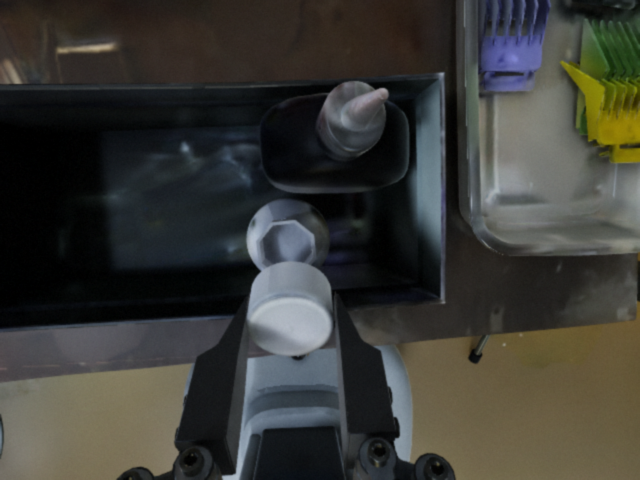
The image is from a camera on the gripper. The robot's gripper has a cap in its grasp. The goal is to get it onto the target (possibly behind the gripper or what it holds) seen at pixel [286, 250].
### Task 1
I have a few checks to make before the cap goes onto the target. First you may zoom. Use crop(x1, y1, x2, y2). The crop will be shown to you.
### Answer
crop(150, 200, 380, 430)
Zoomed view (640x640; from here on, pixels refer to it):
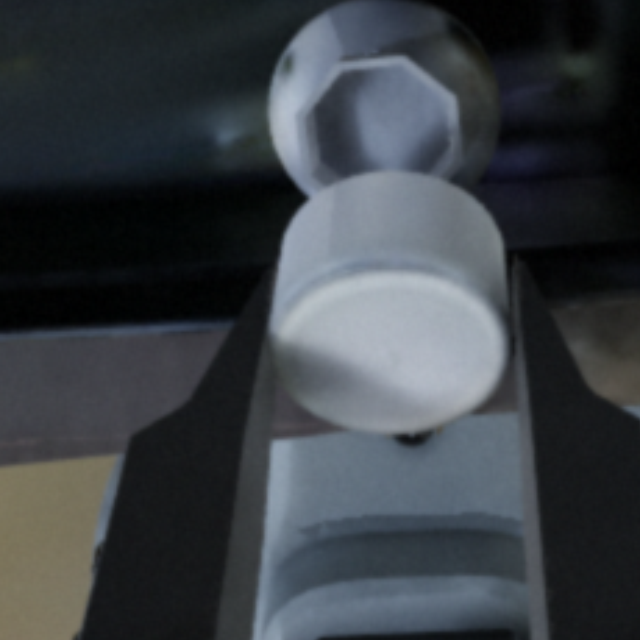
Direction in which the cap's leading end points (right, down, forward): [-0.06, -0.56, 0.82]
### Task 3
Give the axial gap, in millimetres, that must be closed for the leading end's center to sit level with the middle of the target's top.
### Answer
Can't tell exactly when looking along the axis: roughly 9 to 26 mm. A look from the side would help.
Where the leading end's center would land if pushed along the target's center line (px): [396, 230]
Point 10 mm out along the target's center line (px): [379, 149]
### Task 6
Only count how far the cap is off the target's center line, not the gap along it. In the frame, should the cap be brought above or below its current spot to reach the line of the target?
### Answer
Above
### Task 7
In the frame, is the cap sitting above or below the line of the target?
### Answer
Below
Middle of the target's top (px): [380, 139]
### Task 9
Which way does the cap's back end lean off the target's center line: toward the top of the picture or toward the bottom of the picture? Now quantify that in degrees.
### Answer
28° down
